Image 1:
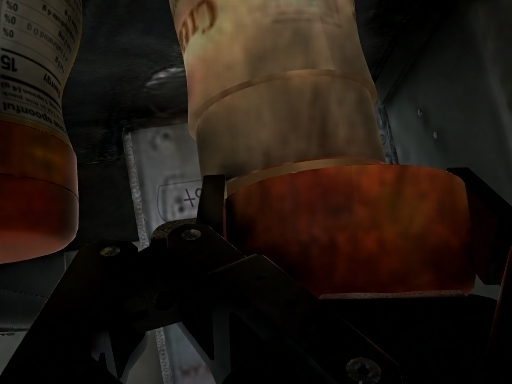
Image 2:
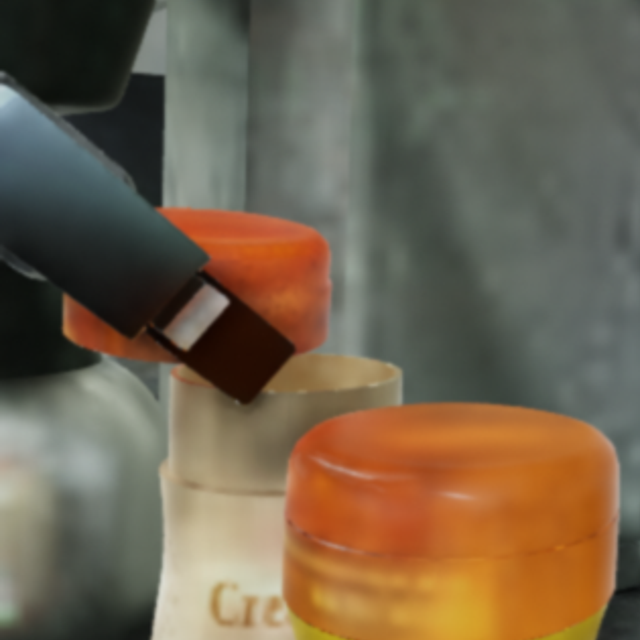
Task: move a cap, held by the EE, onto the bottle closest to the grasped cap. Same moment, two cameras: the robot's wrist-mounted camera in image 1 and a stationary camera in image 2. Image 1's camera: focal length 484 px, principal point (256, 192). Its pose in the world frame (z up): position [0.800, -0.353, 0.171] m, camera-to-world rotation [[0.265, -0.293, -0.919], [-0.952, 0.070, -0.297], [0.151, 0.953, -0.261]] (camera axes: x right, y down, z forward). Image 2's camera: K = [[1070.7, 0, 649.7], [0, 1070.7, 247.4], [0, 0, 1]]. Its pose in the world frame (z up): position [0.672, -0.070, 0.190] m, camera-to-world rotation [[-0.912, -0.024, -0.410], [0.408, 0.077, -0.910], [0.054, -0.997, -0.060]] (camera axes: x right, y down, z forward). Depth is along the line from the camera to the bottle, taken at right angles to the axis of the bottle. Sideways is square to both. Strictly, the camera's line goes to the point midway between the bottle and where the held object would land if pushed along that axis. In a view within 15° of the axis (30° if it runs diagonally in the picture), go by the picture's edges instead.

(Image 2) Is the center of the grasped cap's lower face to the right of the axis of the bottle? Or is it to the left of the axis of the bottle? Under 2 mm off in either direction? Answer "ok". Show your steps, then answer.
Leading end at (200, 330), bottle at (290, 370)
Gap along the axis ≈ 12.4 mm
Pushed straight on, it lands at (199, 370)
Its miss has a component of 90.5 px left
Scale that way ≈ 3.41 px/mm
Offset = 90.5 / 3.41 = 26.5 mm
=> Left
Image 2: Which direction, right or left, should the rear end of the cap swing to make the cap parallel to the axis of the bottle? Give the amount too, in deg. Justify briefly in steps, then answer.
Leading end at (200, 330)
30 mm back along its center line: (206, 234)
If it were straight, that would be at (203, 233)
The difference has a component of 3.6 px right
At about 3.54 px/mm, that's 3.6 / 3.54 = 1.0 mm
Its rear end leans asin(1.0 / 30) = 2° that way, so its leading end points left
=> Left, 2°
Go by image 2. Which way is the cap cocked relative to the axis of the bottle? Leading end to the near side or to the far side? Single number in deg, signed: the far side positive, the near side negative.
6
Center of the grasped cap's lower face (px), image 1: (339, 201)
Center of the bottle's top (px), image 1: (295, 189)
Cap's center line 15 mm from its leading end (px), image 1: (343, 247)
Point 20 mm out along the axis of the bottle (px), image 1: (304, 241)
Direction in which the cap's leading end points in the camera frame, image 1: [-0.04, -0.96, 0.27]
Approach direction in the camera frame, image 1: [-0.15, -0.95, 0.26]
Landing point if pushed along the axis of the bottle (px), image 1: (331, 165)
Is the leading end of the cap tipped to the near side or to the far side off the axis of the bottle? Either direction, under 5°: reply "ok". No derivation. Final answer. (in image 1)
ok
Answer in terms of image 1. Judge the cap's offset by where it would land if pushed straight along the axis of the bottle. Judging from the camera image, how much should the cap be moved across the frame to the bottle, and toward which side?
14.3 mm toward the left
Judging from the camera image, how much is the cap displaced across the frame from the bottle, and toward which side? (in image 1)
14.3 mm toward the right
